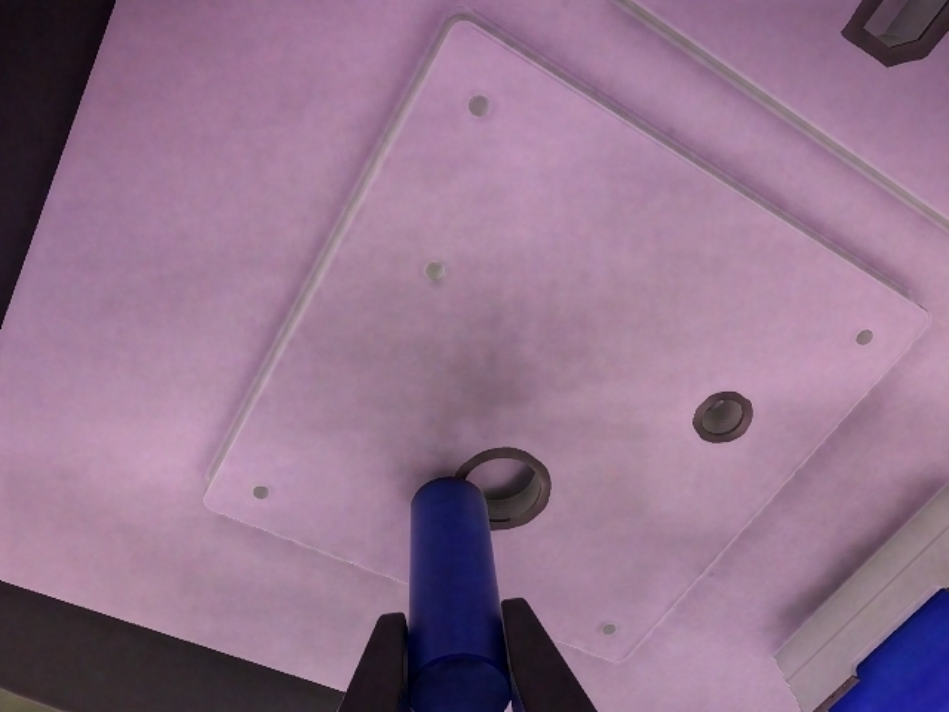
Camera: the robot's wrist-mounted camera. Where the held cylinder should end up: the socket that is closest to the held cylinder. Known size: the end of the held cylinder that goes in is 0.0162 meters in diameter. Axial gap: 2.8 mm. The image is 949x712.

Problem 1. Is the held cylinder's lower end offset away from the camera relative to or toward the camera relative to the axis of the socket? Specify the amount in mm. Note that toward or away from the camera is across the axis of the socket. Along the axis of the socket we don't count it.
Away, 0.6 mm
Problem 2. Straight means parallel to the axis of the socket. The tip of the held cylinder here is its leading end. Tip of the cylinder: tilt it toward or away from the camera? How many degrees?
Toward, 4°
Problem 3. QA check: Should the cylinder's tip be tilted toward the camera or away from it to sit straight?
The tip should be tilted 4° toward the camera.
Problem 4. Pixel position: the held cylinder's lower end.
(448,507)
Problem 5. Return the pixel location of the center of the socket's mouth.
(501,491)
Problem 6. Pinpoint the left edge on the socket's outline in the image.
(461,495)
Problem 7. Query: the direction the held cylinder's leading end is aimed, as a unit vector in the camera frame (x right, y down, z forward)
[-0.06, -0.39, 0.92]
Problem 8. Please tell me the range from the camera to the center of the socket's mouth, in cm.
16.8 cm
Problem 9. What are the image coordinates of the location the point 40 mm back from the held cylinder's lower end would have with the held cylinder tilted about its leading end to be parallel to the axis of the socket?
(458,661)
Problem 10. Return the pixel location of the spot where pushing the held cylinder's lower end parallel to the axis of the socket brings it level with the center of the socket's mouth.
(448,499)
